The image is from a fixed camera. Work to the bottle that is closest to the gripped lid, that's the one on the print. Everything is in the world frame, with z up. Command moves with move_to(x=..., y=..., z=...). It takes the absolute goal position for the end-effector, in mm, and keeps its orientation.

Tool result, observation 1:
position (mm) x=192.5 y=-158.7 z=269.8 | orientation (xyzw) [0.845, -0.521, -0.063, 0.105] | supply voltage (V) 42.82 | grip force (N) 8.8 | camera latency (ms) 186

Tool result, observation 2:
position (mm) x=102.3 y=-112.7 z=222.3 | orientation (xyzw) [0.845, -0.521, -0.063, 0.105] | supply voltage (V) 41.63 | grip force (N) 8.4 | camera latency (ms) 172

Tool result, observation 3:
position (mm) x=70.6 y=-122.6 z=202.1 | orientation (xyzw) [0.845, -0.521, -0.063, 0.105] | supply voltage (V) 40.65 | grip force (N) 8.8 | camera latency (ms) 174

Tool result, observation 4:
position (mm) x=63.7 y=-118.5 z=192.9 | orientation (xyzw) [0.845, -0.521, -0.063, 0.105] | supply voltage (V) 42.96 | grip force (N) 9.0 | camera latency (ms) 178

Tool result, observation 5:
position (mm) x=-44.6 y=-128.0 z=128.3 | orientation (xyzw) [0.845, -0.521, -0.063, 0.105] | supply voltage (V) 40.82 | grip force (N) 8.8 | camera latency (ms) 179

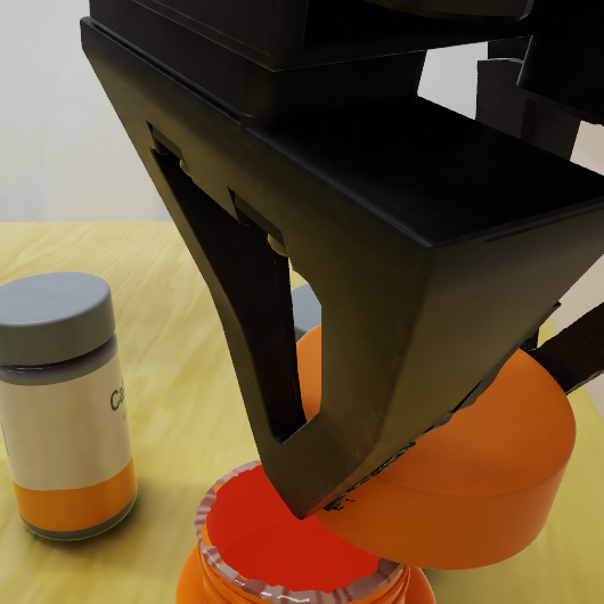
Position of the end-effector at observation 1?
x=192.5 y=-158.7 z=269.8

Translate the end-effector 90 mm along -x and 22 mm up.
move_to(x=-134.6, y=-128.0, z=150.3)
